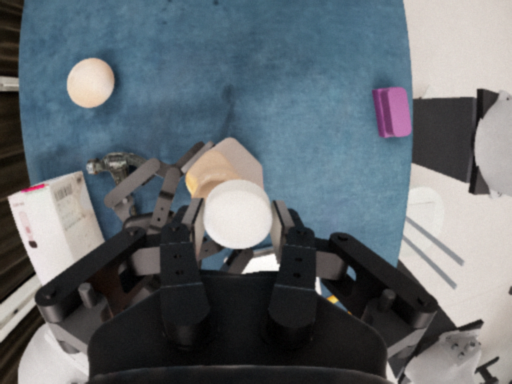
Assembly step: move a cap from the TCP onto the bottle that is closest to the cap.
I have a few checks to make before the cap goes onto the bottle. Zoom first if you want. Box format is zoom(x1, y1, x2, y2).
zoom(150, 120, 330, 300)
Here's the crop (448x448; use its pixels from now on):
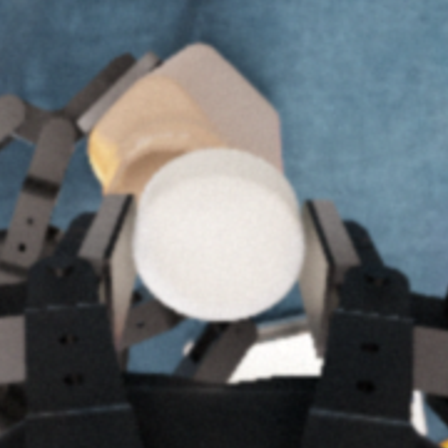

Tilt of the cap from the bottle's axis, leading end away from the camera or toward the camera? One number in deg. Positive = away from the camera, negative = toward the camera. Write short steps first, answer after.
If it were straight, the cap would be seen about 20° from end-on
It's seen about 32° from end-on
Its rear end leans 32 - 20 = 12° away from the camera, so its leading end points toward the camera
Answer: -12

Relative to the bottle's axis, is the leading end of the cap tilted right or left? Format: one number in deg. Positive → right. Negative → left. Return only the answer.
-7
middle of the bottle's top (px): (170, 208)
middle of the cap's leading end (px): (219, 221)
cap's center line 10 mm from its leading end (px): (218, 243)
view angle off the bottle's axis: 21 deg
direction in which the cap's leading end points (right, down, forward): [-0.04, -0.48, 0.88]
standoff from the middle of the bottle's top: 8.2 mm
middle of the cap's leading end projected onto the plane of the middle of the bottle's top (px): (221, 210)
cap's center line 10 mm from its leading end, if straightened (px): (216, 235)
